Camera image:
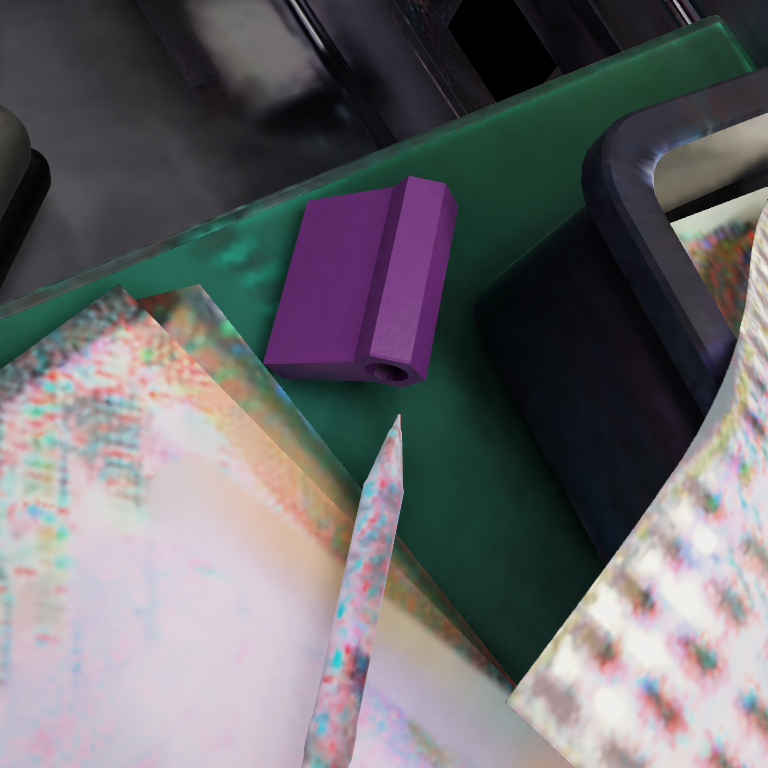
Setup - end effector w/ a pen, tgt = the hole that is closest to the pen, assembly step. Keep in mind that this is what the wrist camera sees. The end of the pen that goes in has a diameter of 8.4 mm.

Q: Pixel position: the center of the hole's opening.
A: [386, 372]
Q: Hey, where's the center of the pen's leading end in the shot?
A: [399, 414]
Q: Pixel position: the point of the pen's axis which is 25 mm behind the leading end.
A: [375, 531]
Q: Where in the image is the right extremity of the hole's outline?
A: [408, 376]
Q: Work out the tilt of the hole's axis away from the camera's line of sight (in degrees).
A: 69 degrees
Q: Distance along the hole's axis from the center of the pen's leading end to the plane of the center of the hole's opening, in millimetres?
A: 8 mm
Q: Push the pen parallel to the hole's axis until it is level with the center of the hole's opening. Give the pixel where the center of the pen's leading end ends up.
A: [405, 380]
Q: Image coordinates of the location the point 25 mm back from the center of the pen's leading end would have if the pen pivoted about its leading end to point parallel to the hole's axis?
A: [376, 531]
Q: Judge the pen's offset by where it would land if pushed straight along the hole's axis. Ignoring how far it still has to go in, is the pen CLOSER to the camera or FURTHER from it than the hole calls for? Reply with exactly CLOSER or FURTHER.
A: FURTHER
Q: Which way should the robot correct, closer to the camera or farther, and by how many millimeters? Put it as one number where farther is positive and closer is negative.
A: -3 mm
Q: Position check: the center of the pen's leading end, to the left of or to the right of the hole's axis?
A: Right
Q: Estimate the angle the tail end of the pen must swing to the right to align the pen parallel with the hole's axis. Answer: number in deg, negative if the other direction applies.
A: 0
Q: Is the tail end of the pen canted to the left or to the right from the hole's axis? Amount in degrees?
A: 0 degrees
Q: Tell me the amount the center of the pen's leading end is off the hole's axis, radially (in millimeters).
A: 5 mm
